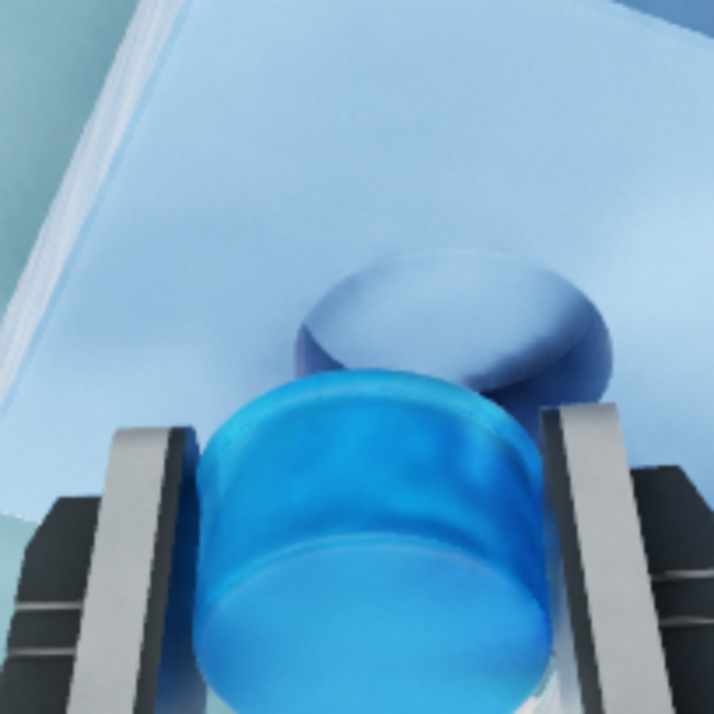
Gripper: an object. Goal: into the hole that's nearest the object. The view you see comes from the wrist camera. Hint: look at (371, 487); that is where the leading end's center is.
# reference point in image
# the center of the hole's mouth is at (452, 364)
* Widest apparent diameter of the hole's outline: 320 px
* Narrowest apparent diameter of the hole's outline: 219 px
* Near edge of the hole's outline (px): (451, 247)
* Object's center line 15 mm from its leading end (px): (373, 631)
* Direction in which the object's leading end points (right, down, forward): [-0.01, -0.54, 0.84]
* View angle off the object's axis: 51°
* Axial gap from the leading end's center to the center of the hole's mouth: 20.8 mm
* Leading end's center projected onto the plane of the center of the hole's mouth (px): (369, 320)
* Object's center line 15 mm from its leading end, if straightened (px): (371, 633)
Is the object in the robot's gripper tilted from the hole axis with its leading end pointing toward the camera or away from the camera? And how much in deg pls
Away, 1°
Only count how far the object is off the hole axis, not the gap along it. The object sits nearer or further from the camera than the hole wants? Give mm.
Nearer, 7.0 mm.
